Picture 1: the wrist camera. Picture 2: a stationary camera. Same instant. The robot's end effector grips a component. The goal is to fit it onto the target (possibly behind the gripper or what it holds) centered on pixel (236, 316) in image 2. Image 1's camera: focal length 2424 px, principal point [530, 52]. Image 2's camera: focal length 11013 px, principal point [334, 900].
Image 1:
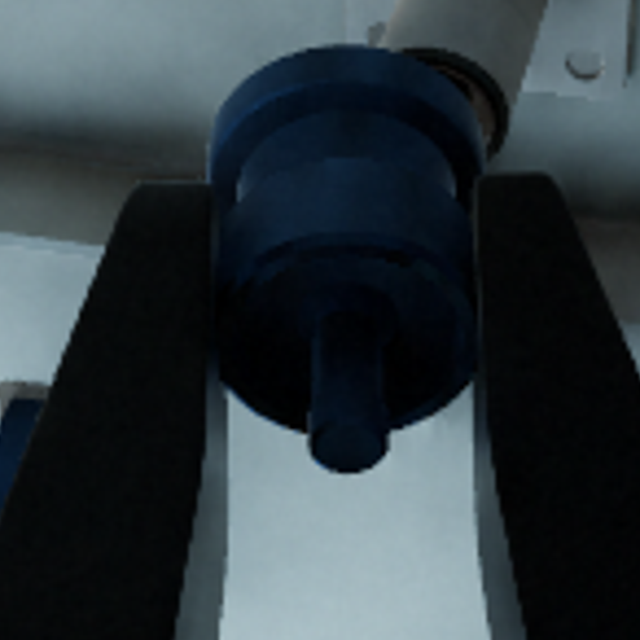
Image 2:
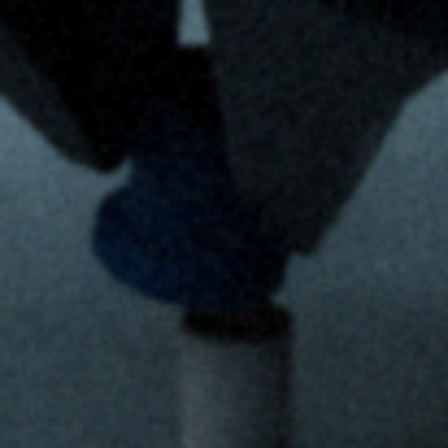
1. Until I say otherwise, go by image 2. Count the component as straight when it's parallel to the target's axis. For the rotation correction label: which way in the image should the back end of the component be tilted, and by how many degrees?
Left, 13°
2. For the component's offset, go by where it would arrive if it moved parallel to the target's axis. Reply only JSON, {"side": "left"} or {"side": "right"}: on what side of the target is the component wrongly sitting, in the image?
{"side": "left"}
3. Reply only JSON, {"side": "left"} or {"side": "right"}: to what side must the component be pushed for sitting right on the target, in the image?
{"side": "right"}
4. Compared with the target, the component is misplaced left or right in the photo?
Left
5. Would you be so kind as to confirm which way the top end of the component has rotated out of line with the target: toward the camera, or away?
Toward
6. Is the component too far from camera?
Yes
